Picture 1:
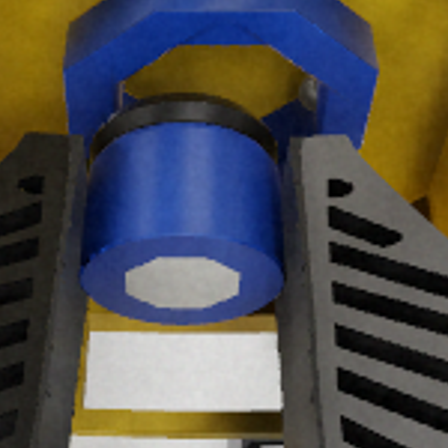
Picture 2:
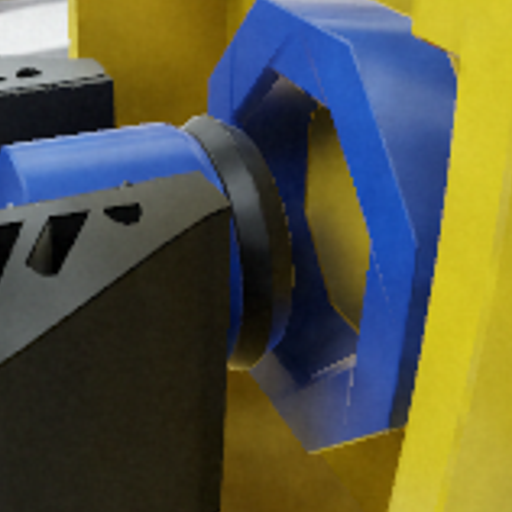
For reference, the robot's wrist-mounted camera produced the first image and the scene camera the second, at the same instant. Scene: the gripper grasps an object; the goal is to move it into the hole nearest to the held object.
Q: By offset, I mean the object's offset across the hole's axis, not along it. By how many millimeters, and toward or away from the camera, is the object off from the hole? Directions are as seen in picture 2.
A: 4.6 mm away from the camera.
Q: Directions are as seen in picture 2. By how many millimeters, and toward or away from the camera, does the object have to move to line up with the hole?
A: 4.6 mm toward the camera.
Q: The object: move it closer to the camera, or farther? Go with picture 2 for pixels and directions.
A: Closer
